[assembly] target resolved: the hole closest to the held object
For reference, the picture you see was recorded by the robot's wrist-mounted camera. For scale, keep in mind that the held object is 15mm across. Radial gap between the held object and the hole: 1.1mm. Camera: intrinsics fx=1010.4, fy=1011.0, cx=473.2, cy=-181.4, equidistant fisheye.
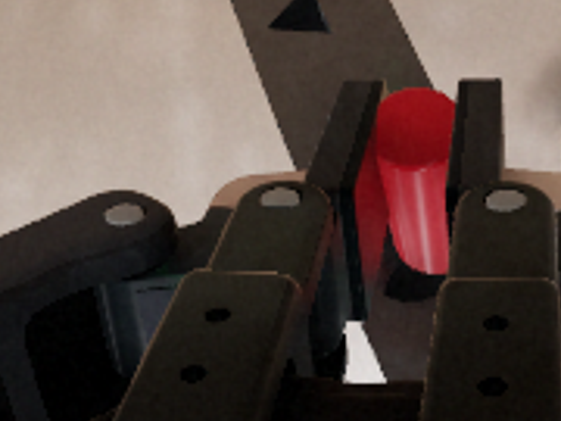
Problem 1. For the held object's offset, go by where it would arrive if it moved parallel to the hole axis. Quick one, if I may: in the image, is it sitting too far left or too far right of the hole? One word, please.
right
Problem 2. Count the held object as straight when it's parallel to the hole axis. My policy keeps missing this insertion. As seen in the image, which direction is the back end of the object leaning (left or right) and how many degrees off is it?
Right, 3 degrees
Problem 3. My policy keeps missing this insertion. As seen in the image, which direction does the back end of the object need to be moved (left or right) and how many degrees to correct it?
Left, 3 degrees
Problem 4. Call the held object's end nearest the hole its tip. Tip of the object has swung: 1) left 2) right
1
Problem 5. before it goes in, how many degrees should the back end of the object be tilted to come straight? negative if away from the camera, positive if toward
+6°
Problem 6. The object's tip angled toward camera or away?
toward
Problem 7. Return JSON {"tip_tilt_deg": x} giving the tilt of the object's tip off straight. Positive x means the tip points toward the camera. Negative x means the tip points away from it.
{"tip_tilt_deg": 6}
